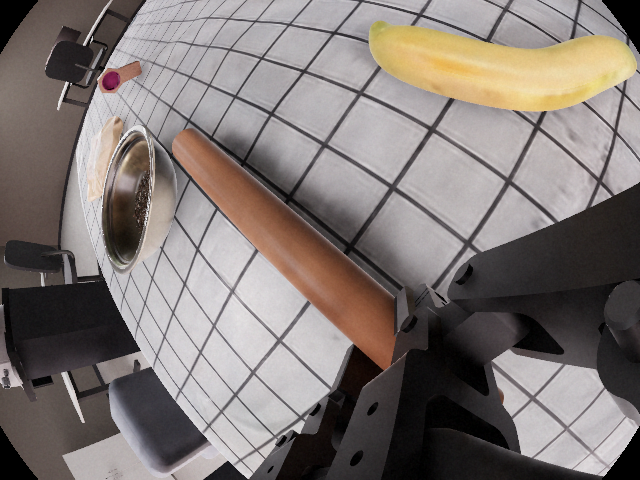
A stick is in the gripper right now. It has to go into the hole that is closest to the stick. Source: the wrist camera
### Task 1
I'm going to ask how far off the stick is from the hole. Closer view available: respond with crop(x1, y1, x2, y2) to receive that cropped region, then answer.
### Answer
crop(10, 0, 270, 260)
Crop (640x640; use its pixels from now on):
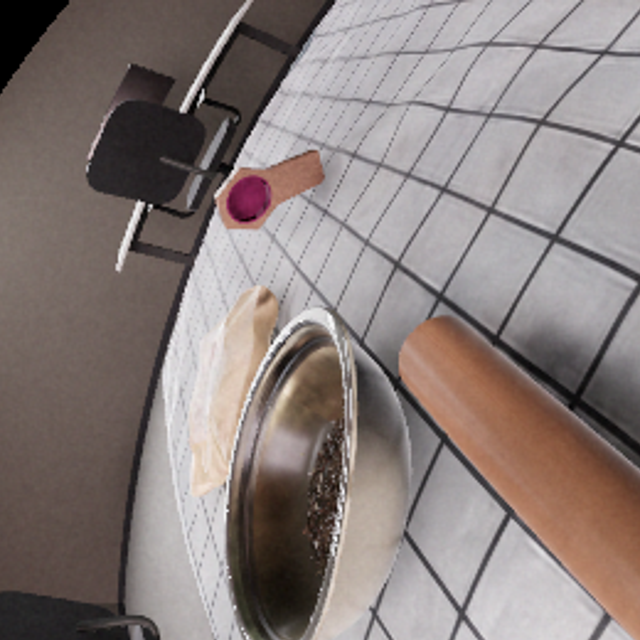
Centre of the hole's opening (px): (249, 199)
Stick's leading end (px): (436, 354)
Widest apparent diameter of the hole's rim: 47 px
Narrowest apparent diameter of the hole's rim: 38 px
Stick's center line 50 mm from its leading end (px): (510, 428)
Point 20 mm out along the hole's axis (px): (253, 202)
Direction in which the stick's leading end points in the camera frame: [-0.71, -0.61, 0.36]
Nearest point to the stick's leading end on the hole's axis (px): (392, 294)

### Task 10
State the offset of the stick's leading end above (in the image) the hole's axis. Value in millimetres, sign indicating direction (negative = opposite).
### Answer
-25.9

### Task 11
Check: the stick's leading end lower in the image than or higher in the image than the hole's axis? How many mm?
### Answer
Lower, 25.9 mm

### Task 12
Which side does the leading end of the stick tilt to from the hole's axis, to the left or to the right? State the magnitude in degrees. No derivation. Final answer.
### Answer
Right, 3.9°

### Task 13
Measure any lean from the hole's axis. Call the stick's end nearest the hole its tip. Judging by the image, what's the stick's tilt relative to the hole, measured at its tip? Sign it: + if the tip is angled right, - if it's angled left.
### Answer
3.9°

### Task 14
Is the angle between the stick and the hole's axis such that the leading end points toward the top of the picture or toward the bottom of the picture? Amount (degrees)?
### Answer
Up, 1.1°

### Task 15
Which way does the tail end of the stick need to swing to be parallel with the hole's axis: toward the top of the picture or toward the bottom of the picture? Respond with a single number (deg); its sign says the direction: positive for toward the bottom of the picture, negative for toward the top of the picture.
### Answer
-1.1
